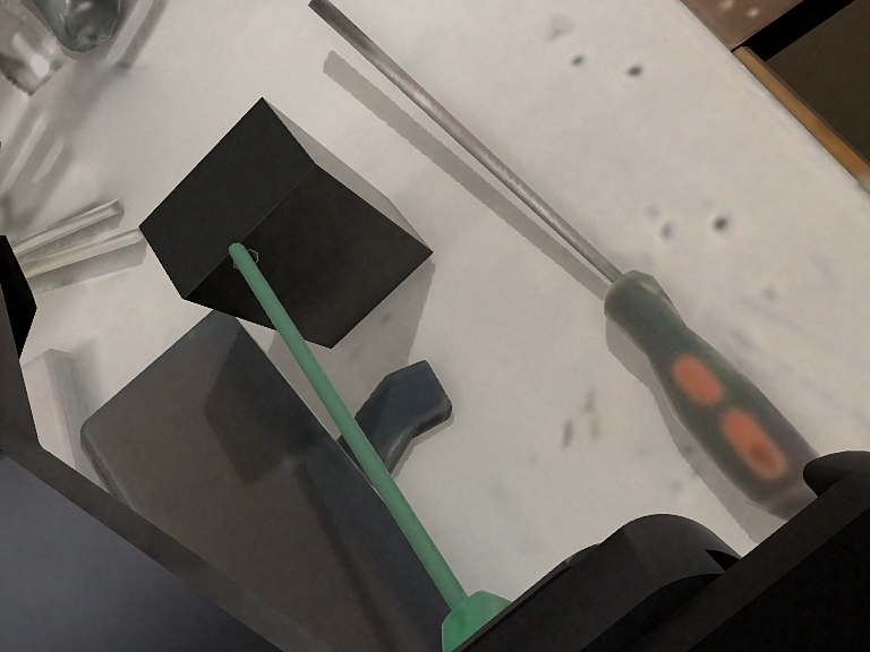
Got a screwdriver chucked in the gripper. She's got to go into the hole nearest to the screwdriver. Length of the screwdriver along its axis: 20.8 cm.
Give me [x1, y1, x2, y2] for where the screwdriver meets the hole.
[160, 200, 280, 320]
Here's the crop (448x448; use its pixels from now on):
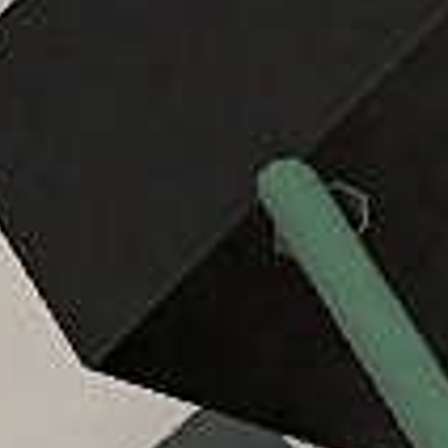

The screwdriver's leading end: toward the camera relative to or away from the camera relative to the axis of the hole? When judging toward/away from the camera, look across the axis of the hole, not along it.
Toward

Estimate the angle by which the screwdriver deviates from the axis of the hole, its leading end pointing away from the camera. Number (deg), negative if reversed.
11

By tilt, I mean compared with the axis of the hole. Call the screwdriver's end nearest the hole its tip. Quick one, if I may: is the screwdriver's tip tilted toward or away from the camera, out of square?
Away

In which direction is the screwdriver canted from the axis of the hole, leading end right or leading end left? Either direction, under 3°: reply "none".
none

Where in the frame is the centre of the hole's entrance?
(323, 223)

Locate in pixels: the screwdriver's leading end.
(286, 182)

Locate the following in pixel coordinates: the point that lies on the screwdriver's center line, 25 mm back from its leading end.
(408, 377)

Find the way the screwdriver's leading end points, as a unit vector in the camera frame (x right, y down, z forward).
[-0.52, -0.64, 0.57]

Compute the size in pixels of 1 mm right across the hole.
12.2

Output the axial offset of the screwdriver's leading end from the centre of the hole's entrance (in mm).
2 mm

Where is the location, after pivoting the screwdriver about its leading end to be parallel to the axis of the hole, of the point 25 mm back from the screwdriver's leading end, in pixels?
(437, 405)
